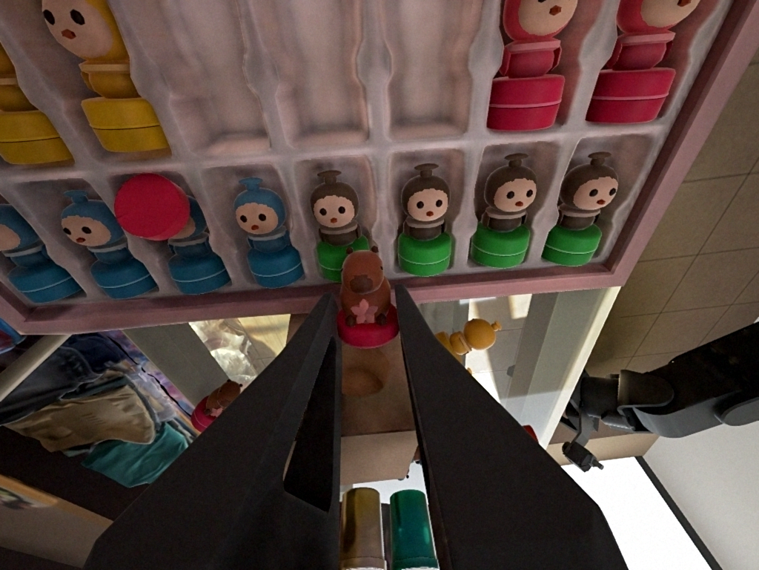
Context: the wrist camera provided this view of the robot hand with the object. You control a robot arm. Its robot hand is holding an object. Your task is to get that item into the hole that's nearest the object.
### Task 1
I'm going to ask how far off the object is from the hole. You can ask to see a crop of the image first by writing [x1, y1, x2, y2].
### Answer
[260, 130, 530, 400]
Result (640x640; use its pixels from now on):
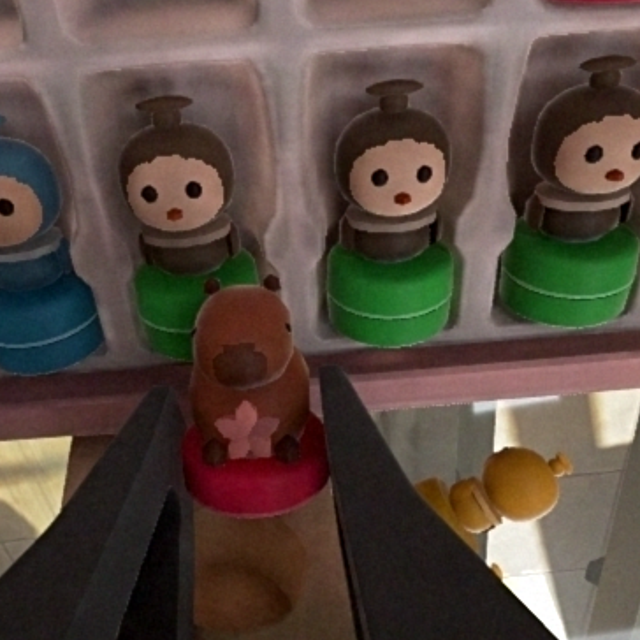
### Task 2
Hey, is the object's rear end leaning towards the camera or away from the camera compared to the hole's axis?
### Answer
Away
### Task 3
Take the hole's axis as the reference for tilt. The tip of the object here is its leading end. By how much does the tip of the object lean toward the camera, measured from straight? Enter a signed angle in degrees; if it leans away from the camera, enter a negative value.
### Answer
7.2°
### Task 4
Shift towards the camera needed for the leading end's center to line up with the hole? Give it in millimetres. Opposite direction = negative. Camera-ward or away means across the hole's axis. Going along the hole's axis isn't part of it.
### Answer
0
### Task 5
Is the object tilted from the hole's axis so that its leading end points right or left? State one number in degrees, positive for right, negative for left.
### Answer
9.0
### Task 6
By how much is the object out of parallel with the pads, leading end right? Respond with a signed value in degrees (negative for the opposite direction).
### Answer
-4.3
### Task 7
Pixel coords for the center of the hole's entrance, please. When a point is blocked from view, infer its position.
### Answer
(232, 562)
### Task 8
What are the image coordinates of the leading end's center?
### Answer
(257, 468)
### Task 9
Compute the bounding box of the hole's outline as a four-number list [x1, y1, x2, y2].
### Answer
[155, 504, 309, 632]
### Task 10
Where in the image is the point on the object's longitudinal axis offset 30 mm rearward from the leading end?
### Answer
(240, 288)
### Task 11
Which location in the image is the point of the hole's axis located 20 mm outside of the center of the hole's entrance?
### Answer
(239, 482)
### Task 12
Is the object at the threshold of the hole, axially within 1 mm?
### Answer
No
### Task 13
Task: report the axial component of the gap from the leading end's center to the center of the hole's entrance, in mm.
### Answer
23 mm
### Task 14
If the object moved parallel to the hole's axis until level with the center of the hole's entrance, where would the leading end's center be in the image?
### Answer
(247, 562)
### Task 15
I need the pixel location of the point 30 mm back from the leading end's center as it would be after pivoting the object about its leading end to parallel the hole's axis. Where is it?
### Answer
(275, 302)
